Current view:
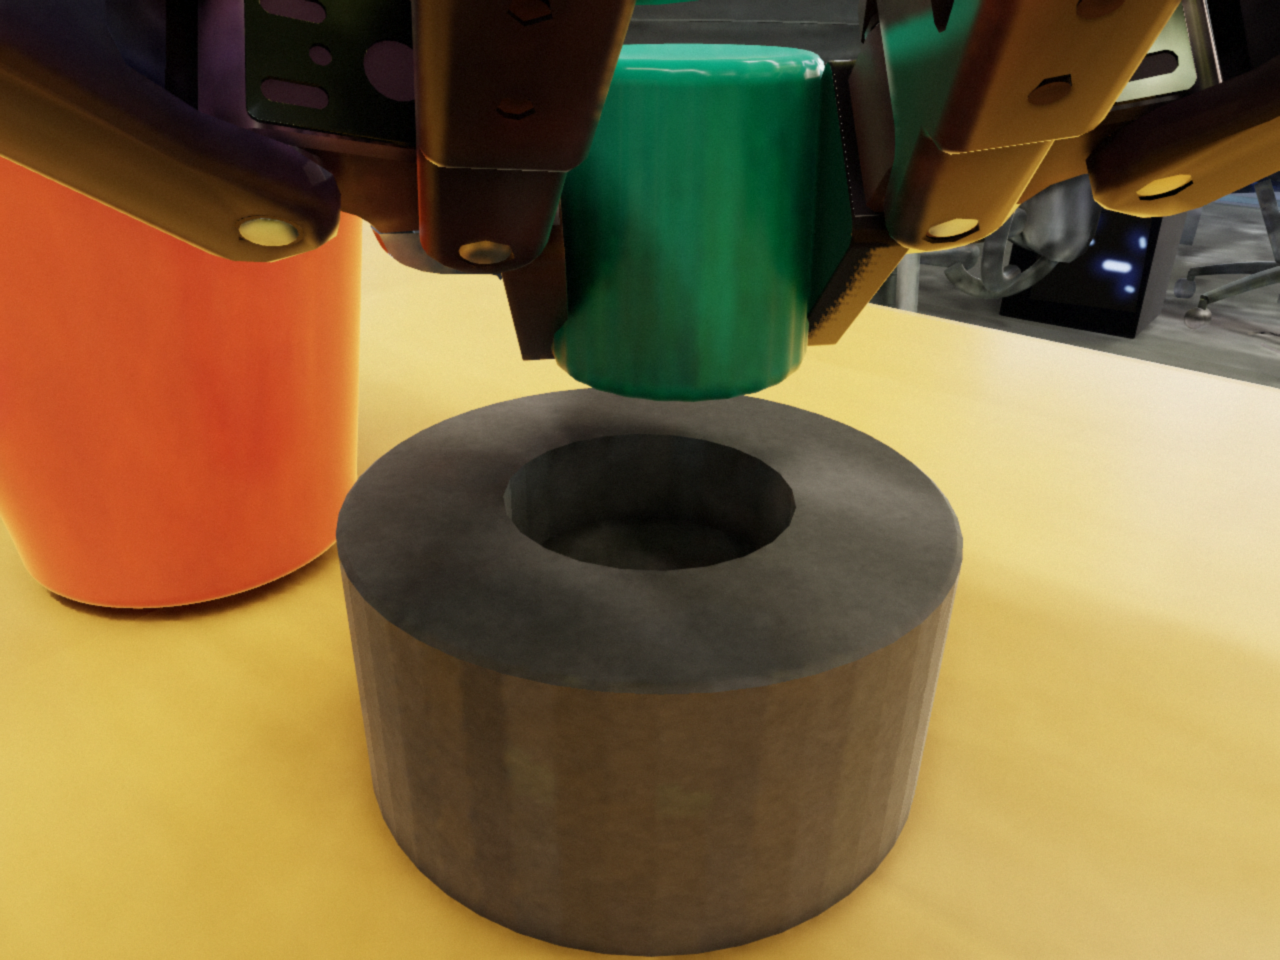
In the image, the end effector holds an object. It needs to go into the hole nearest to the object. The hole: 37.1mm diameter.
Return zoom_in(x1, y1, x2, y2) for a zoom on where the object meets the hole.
zoom_in(300, 40, 1030, 770)
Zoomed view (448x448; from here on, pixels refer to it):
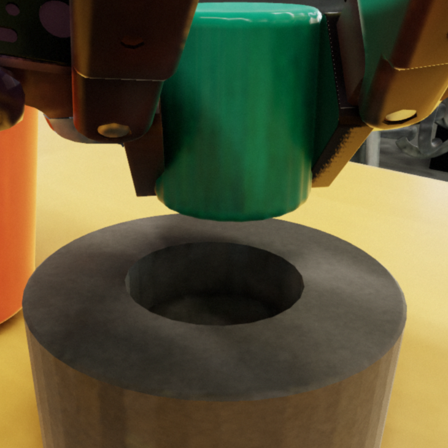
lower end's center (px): [231, 194]
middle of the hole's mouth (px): [214, 277]
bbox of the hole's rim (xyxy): [124, 241, 304, 325]
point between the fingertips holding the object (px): [228, 152]
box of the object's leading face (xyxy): [154, 169, 309, 225]
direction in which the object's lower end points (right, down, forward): [0.00, 0.88, 0.47]
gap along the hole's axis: 13.0 mm
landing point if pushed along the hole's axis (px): [229, 247]
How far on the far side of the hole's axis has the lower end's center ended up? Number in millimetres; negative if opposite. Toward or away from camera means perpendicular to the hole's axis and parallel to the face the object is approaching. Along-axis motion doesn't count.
15.8
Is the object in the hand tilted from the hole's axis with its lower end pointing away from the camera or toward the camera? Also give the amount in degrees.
away, 1.4°
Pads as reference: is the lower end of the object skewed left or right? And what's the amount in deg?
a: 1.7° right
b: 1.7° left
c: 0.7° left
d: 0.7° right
b
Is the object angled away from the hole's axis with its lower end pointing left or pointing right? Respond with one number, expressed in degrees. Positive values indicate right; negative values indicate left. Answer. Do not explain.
1.1
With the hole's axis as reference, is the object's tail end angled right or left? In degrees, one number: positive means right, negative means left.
-1.1
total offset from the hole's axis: 16.1 mm
